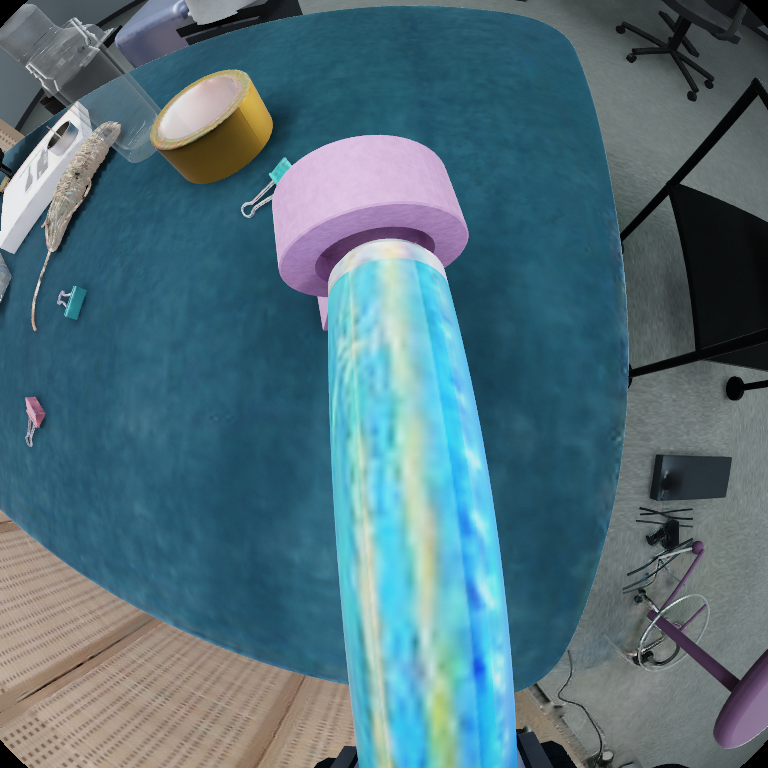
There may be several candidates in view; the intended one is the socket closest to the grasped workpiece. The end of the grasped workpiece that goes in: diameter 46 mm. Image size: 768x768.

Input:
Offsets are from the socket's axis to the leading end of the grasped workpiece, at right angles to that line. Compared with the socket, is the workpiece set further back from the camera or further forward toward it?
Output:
Further forward
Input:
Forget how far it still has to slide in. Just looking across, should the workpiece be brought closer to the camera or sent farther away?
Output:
farther away
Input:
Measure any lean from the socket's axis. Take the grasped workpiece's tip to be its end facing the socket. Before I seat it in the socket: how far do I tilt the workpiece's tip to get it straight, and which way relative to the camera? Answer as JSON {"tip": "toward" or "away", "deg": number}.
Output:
{"tip": "toward", "deg": 20}
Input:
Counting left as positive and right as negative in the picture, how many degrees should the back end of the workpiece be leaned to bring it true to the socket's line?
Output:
-4°
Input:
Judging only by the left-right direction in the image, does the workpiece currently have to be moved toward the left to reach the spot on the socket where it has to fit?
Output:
Yes
